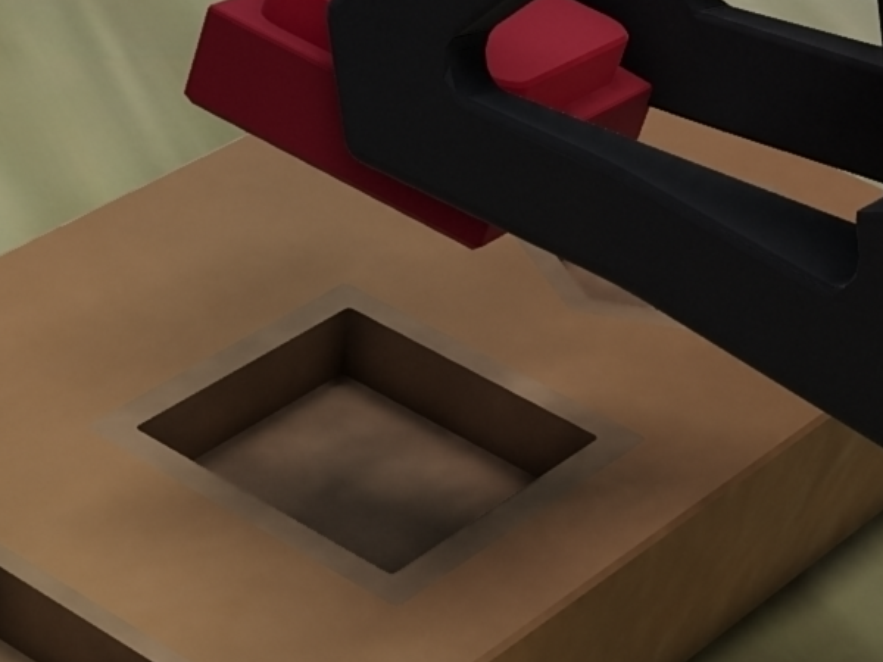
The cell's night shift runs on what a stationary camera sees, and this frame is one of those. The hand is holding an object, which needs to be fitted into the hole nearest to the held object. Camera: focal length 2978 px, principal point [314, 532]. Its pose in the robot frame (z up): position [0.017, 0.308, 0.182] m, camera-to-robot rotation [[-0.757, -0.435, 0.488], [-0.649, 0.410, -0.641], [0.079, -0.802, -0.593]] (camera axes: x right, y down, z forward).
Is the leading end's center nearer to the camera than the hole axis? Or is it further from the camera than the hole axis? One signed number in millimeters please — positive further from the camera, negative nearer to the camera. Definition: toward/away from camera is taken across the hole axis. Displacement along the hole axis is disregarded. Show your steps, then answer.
Leading end at [409, 137], hole at [368, 432]
Gap along the axis ≈ 35.3 mm
Pushed straight in, it lands at [374, 449]
Its miss has a component of 16.6 px nearer to the camera
Scale that way ≈ 5.66 px/mm
Offset = 16.6 / 5.66 = 2.9 mm
Answer: -2.9
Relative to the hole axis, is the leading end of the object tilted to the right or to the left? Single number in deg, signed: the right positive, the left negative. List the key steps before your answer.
Leading end at [409, 137]
10 mm back along its center line: [441, 40]
If it were straight, that would be at [420, 40]
The difference has a component of 21.2 px to the right
At about 11.02 px/mm, that's 21.2 / 11.02 = 1.9 mm
Its rear end leans asin(1.9 / 10) = 11° that way, so its leading end points to the left
Answer: -11
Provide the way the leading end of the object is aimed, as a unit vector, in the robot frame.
[0.10, 0.19, -0.98]
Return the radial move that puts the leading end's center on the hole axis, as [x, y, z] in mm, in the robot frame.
[2.4, -1.9, 0.0]
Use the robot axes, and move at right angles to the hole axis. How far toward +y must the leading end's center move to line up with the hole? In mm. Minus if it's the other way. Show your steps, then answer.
Move to the right ≈ -0.8 mm, along [-0.81, -0.59, 0.00]
Move further from the camera ≈ 2.9 mm, along [0.59, -0.81, 0.00]
y: -0.8 × -0.59 + 2.9 × -0.81 = -1.9 mm
Answer: -1.9
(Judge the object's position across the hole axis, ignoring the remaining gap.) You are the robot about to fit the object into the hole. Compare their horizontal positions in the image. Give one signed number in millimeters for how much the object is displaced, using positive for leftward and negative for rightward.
-0.8 mm
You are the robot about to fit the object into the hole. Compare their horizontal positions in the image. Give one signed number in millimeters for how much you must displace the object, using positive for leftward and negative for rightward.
+0.8 mm
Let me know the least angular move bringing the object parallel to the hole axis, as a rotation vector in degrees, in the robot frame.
[-11, 6, 0]
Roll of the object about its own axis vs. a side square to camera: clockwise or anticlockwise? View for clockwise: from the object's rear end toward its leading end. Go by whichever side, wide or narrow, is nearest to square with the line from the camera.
Clockwise
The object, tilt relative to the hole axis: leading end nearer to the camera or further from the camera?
Nearer
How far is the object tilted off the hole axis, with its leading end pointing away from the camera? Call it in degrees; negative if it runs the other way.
-6
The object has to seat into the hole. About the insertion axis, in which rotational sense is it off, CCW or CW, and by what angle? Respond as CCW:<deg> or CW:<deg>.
CCW:9
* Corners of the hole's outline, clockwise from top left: [134, 427], [348, 306], [599, 437], [391, 575]
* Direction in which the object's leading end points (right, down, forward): [-0.28, 0.82, 0.50]
